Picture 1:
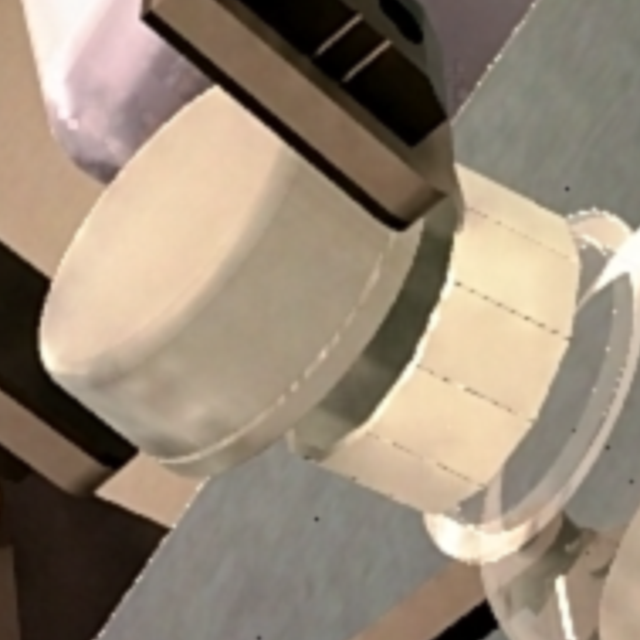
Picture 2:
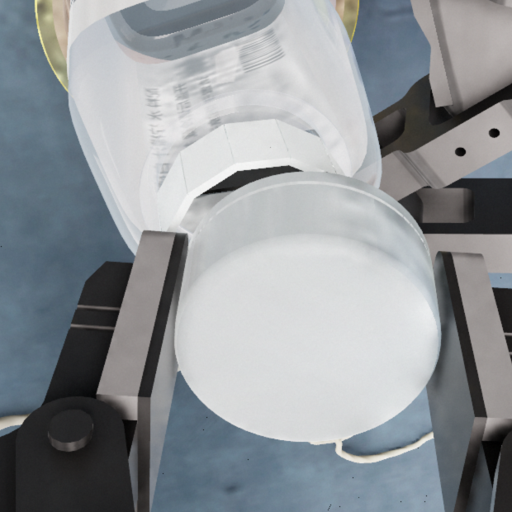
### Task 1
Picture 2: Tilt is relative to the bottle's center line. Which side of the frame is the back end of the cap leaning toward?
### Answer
Left
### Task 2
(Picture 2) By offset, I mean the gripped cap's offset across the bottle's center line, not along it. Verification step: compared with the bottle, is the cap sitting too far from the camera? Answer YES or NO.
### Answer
YES
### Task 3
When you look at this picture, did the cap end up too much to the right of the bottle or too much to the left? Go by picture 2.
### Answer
right
